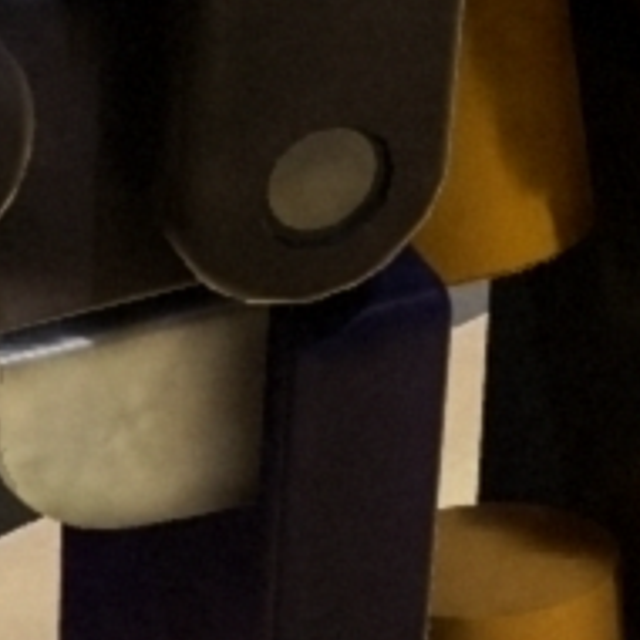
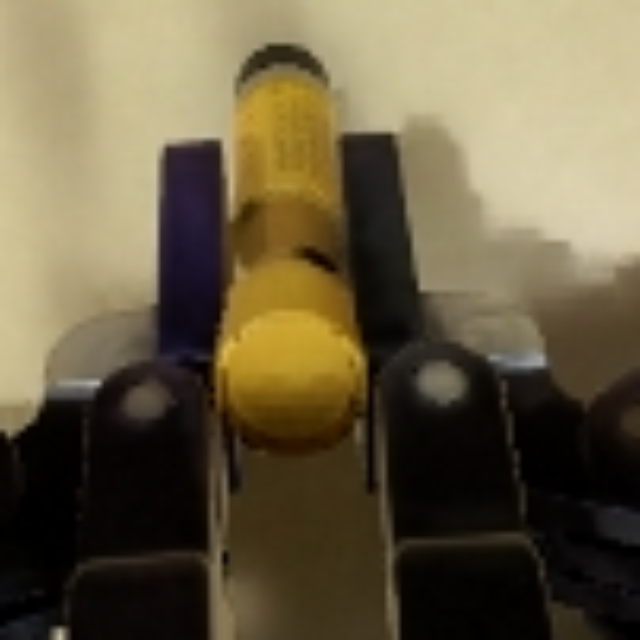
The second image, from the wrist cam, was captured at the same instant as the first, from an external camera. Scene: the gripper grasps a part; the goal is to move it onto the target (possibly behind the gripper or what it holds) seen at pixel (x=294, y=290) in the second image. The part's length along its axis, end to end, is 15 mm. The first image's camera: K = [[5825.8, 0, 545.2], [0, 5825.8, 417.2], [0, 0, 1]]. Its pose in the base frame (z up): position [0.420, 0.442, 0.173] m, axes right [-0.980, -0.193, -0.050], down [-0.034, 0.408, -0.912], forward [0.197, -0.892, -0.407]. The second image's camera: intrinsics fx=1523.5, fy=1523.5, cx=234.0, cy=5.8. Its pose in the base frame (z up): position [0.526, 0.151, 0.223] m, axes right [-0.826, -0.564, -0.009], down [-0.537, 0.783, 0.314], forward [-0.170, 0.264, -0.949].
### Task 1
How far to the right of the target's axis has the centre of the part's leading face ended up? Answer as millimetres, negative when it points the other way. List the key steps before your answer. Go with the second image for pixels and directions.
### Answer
Leading end at (288, 327), target at (294, 290)
Gap along the axis ≈ 13.6 mm
Pushed straight on, it lands at (285, 266)
Its miss has a component of 7.4 px to the left
Scale that way ≈ 8.61 px/mm
Offset = 7.4 / 8.61 = 0.9 mm
Answer: -0.9
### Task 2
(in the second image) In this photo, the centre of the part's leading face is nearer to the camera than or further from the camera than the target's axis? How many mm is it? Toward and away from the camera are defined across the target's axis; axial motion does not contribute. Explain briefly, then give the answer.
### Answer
The second image: leading end at (288, 327), target at (294, 290)
The first image: leading end at (418, 248), target at (485, 559)
Let g be the gap along the axis, d the offset away from the second image's camera, and s the offset to the right in the second image
s ≈ -0.9 mm
In the second image it looks 3.8 mm out along the axis: 0.48 g + 0.88 d = 3.8
In the first image it looks 13.4 mm out along the axis: 0.9 g - 0.39 d + 0.18 s = 13.4
Solving: g = 13.7 mm, d = -3.2 mm
Answer: nearer, 3.2 mm
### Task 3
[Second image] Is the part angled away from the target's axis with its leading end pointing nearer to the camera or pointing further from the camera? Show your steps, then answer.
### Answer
If it were straight, the part would be seen about 30° from end-on
It's seen about 22° from end-on
Its rear end leans 30 - 22 = 8° nearer to the camera, so its leading end points further from the camera
Answer: further
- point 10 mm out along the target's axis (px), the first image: (473, 346)
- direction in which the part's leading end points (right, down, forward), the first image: [0.12, 0.95, 0.28]
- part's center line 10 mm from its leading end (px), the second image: (289, 364)
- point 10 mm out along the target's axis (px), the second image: (297, 335)
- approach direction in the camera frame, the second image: [0.01, -0.31, 0.95]
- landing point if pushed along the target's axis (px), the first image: (436, 537)
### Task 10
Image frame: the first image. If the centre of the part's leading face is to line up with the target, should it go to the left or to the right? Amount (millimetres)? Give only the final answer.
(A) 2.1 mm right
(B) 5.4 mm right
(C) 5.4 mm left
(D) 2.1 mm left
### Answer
A
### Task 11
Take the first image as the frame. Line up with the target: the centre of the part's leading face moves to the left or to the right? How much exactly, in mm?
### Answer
right, 2.1 mm
